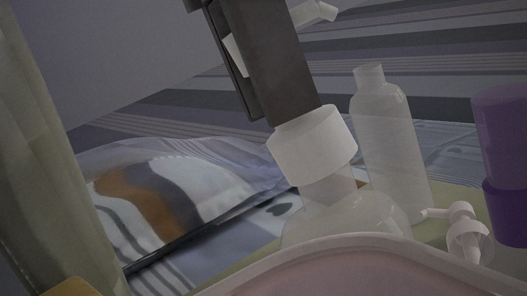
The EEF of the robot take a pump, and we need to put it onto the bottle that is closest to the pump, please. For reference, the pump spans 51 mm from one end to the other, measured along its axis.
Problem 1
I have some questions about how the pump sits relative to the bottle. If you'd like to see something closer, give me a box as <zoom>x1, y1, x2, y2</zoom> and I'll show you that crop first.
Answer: <zoom>230, 80, 430, 280</zoom>
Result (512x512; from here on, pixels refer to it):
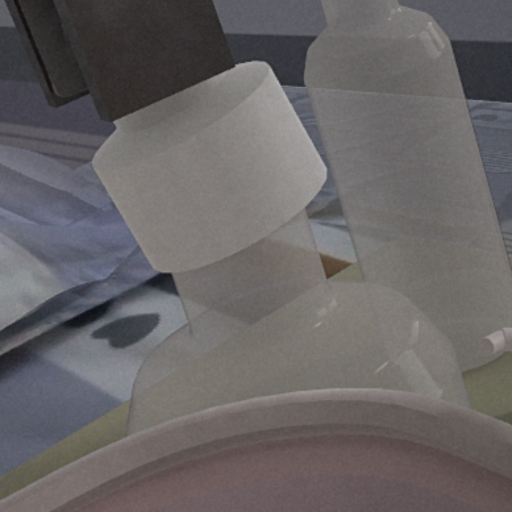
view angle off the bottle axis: 66°
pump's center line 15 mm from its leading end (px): [185, 115]
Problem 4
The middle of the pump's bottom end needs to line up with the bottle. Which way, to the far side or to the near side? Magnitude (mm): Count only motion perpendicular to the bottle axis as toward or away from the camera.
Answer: far side, 5.9 mm
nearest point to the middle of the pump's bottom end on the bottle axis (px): [226, 206]
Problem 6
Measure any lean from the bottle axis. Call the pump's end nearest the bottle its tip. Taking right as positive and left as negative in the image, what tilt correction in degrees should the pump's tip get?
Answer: -9°
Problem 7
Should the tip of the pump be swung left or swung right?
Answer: It should be swung left.
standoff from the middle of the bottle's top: 15.4 mm
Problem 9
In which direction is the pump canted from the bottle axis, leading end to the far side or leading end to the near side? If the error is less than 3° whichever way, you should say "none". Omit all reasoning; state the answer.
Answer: none
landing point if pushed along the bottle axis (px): [273, 326]
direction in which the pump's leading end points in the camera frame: [0.47, 0.85, 0.24]
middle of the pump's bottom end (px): [239, 218]
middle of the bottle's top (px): [260, 311]
